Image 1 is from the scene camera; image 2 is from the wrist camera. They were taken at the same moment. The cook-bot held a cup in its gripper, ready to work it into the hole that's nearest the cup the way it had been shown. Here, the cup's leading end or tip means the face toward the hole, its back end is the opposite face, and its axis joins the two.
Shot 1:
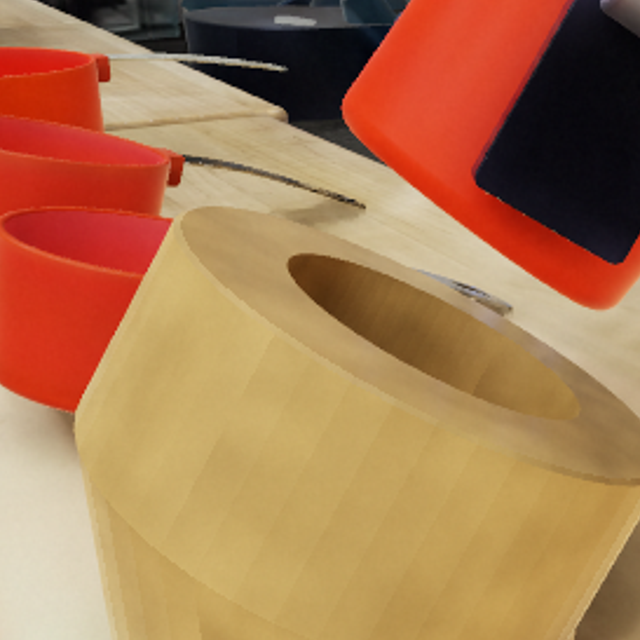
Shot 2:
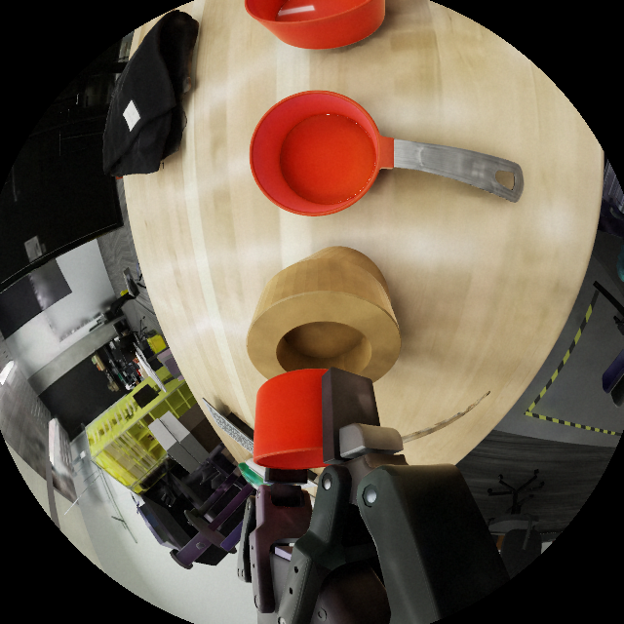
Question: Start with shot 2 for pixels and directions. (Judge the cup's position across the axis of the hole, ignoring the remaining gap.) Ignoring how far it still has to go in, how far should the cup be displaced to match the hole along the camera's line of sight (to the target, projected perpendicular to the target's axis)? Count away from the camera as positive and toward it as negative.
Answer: -4.4 mm

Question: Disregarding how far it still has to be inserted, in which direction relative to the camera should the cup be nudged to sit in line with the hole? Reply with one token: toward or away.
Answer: toward

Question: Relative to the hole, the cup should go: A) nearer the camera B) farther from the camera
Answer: A

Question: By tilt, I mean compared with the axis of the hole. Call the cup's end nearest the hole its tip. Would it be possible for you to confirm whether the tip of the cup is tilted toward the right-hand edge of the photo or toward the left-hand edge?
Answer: It is tilted toward the left-hand edge.

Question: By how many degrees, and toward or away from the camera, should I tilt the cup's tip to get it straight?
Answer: 4 degrees, away from the camera.

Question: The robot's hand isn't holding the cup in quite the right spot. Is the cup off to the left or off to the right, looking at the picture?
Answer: It's off to the left.

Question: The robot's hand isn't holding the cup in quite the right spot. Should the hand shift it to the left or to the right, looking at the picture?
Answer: It should shift it to the right.
